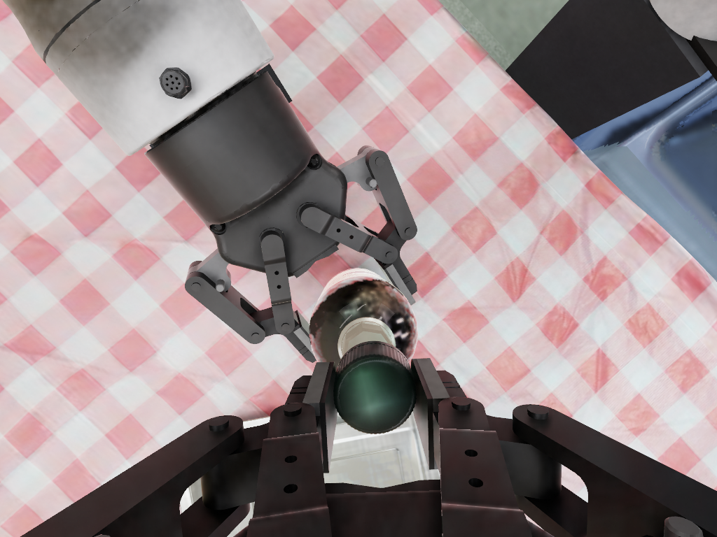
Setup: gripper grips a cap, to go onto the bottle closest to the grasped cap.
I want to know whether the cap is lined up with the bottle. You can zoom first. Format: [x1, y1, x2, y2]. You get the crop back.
[300, 270, 450, 420]
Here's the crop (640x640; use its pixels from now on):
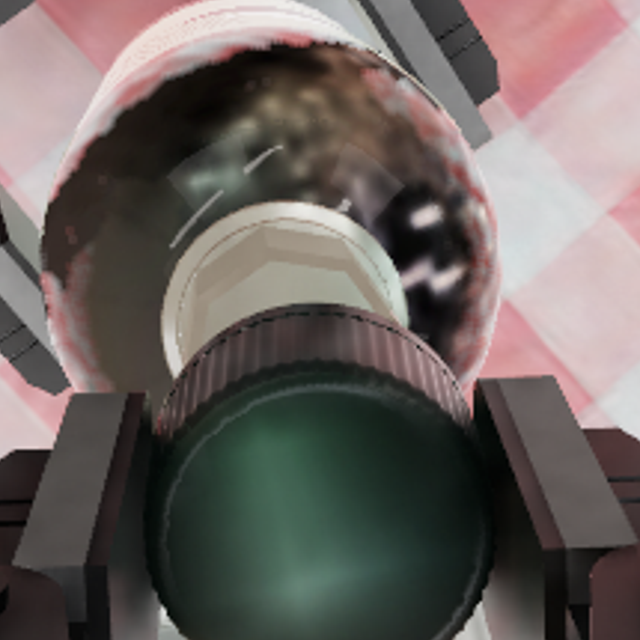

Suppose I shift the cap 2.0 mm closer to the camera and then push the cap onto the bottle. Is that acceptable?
Not yet. Swing the cap's rear end 4° right and 4° closer to the camera, pivoting on its leading end. Then make that move, and guide it straight on.

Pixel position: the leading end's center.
(315, 457)

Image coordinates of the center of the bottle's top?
(293, 357)

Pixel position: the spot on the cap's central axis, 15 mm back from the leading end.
(319, 527)

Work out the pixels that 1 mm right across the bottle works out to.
9.3

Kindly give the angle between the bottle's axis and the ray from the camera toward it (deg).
15°

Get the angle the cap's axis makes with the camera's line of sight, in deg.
22°

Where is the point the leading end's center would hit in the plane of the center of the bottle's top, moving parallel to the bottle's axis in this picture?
(295, 375)

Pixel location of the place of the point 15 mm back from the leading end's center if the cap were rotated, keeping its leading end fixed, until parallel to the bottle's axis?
(329, 514)
